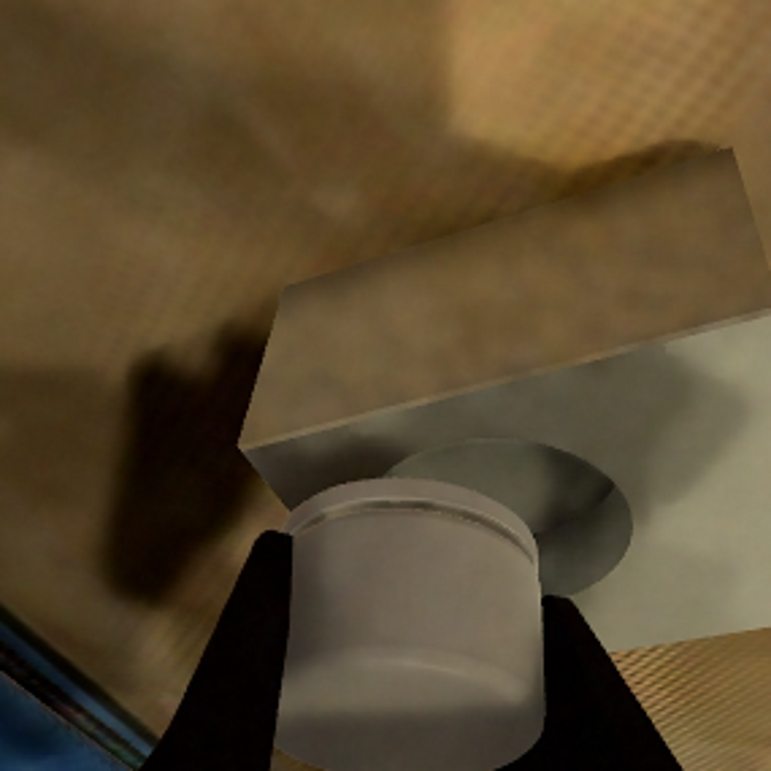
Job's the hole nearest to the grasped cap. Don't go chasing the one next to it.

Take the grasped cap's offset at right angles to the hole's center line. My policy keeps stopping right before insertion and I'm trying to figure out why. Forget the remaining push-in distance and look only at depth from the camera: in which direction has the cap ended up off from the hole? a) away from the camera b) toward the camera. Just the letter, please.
b
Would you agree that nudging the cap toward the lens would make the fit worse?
Yes
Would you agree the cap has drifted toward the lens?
Yes
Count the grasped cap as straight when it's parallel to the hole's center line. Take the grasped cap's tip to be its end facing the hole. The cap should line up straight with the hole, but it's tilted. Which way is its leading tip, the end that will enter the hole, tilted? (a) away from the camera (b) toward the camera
b
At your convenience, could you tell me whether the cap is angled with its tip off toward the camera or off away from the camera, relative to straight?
Toward
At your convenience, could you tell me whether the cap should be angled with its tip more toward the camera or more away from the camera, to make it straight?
Away
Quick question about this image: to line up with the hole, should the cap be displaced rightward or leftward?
It should be displaced rightward.
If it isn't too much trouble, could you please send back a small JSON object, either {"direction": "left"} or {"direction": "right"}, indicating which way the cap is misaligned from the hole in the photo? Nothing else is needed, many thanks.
{"direction": "left"}
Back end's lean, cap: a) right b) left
a
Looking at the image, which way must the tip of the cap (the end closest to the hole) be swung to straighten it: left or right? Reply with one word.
right
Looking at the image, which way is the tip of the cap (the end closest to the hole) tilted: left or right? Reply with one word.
left
